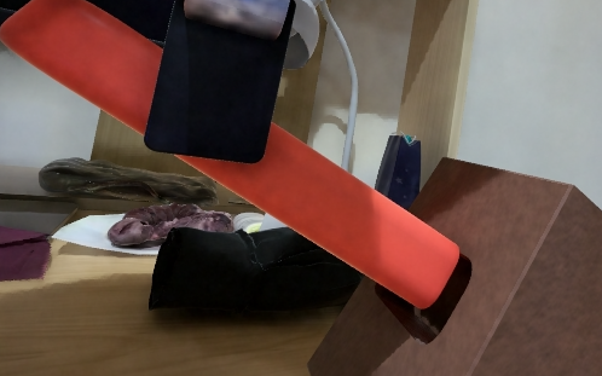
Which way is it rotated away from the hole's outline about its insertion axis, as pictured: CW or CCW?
CCW
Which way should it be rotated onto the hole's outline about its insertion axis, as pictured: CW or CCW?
CW
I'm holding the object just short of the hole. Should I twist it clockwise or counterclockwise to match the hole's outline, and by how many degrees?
Clockwise, 6 degrees.
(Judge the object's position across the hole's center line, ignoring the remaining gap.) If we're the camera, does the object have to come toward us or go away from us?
toward us
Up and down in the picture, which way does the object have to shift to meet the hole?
Down
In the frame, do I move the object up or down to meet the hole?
down
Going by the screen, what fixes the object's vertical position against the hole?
Bring it lower
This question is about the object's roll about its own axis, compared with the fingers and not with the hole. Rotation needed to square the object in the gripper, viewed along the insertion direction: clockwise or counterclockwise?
Clockwise
